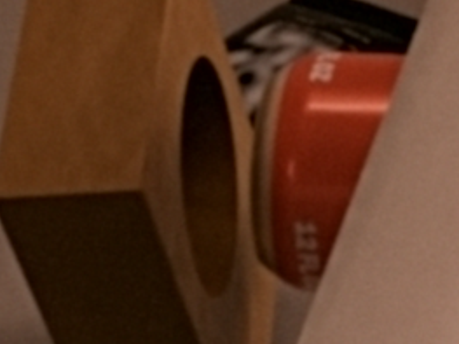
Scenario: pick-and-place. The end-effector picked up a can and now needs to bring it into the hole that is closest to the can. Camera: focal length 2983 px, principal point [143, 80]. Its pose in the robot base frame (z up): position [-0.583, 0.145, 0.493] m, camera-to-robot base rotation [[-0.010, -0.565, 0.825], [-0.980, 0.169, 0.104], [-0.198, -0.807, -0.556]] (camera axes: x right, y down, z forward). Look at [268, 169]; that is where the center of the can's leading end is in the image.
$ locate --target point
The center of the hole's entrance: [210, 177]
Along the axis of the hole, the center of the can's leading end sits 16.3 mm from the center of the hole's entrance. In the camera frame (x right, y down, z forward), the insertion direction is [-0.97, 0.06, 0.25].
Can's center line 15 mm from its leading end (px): [322, 172]
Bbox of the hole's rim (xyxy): [180, 56, 238, 299]
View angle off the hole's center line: 77 deg
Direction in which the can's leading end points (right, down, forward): [-0.97, -0.05, 0.24]
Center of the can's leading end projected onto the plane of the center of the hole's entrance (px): [210, 172]
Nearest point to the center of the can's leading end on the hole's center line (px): [268, 173]

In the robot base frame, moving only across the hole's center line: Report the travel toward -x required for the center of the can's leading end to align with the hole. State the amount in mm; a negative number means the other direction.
+1

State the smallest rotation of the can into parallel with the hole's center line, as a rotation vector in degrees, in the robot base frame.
[-5, 1, 3]

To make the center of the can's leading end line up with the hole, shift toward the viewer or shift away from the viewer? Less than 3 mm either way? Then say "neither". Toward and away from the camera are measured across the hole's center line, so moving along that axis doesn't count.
neither

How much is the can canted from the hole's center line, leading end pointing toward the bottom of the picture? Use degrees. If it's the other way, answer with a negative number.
-6

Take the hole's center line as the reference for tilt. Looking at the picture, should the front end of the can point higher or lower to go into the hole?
lower

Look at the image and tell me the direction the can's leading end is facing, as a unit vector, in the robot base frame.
[0.24, 0.97, 0.10]

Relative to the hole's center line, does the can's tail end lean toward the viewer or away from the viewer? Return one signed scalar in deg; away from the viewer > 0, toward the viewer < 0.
+1

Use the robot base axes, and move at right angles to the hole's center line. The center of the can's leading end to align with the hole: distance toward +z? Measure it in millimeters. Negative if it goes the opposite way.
-1
